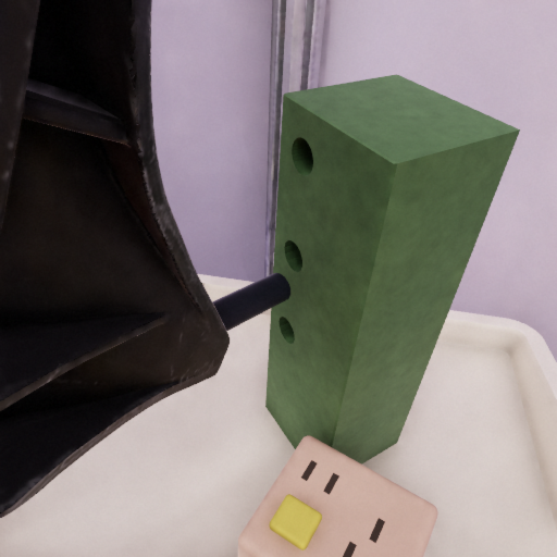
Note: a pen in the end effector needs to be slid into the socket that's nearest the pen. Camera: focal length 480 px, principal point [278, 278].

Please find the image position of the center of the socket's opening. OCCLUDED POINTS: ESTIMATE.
[293, 256]

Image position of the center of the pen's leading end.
[280, 286]

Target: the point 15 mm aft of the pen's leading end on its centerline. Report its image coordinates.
[246, 303]

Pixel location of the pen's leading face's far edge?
[271, 289]

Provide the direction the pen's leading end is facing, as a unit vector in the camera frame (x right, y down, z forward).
[0.71, -0.34, 0.62]

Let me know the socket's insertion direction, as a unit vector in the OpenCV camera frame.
[0.85, -0.31, 0.43]

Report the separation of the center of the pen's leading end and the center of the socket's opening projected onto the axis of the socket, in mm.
11

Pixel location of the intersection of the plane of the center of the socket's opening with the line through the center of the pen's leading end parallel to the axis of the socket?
[306, 277]

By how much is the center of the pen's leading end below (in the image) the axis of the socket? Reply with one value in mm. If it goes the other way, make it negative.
+8

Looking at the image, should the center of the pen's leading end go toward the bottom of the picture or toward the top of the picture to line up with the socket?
Up

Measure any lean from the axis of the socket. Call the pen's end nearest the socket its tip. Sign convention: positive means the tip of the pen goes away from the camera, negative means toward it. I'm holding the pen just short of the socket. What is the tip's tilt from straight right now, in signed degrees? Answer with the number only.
13

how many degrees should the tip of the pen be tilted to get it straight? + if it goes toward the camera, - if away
+13°

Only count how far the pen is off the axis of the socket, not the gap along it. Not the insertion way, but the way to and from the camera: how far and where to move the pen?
4 mm farther from the camera

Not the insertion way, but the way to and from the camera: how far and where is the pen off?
4 mm too close to the camera

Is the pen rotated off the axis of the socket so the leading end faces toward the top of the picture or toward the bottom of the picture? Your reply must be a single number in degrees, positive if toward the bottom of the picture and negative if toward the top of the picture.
-4

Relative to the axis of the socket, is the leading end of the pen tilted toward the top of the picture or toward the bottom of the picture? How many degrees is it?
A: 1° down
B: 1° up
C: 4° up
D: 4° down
C
